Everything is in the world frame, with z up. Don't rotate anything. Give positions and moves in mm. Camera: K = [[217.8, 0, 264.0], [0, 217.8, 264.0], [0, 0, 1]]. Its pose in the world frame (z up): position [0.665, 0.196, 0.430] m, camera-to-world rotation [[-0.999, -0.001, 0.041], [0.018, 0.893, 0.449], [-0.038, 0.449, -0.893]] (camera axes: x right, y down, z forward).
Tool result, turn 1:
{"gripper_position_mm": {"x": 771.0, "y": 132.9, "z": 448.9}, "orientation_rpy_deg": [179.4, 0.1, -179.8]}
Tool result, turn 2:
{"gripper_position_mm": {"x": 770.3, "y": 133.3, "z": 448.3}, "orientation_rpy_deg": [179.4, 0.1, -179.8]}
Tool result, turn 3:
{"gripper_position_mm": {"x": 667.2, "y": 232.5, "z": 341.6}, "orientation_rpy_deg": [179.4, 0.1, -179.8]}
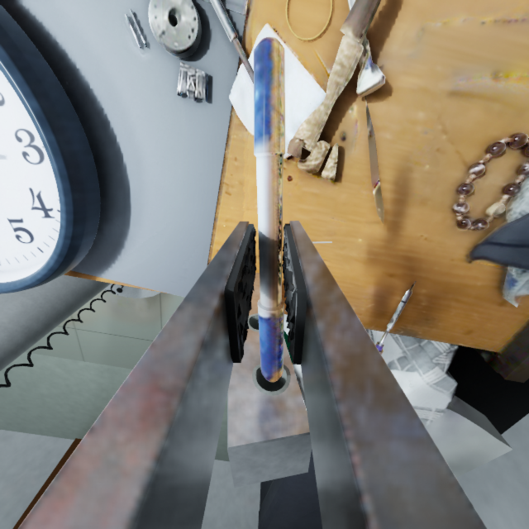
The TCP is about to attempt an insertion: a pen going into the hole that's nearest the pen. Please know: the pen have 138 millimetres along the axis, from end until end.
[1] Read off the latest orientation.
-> [179.4, 0.1, -179.8]
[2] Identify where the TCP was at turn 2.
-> {"x": 770.3, "y": 133.3, "z": 448.3}
